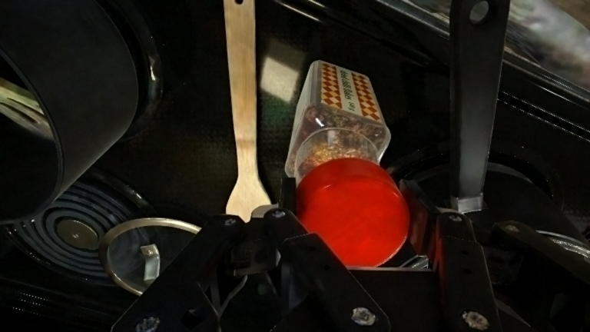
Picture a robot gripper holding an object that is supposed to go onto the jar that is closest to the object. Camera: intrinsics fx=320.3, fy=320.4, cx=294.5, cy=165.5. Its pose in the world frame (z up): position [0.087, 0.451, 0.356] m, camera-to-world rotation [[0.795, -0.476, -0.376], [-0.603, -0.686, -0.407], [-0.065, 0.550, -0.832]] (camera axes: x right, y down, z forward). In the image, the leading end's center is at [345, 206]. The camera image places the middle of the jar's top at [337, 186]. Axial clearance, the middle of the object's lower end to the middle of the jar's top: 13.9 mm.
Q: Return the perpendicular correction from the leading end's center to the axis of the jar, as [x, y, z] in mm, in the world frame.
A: [-1.1, 4.5, 0.0]
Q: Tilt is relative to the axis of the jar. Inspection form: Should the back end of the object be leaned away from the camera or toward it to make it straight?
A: The back end should be leaned 9.4° away from the camera.
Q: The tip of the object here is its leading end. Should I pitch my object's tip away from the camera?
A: No.
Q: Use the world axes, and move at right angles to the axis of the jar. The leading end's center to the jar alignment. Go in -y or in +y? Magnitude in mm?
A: +y, 4 mm
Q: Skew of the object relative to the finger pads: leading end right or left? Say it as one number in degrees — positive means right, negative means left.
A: -0.7
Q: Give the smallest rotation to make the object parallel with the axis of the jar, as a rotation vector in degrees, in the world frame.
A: [5, -10, 0]
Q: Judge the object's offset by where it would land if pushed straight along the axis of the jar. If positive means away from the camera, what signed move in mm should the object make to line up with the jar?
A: -3 mm
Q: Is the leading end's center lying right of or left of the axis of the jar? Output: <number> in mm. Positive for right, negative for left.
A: 3
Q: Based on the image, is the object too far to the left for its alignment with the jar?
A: No
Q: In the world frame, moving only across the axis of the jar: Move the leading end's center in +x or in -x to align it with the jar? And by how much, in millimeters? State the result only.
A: -x, 1 mm
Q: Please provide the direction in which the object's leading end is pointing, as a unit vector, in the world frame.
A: [-0.17, -0.09, -0.98]
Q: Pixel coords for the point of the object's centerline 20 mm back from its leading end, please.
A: [351, 227]
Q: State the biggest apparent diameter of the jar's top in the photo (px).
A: 90 px
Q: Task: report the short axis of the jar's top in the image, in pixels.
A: 71 px
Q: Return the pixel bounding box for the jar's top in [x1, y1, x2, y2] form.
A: [293, 147, 383, 219]
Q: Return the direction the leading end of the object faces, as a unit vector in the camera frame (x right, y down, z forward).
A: [-0.02, -0.40, 0.92]
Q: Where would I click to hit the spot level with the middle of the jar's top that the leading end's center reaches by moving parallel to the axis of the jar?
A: [343, 190]
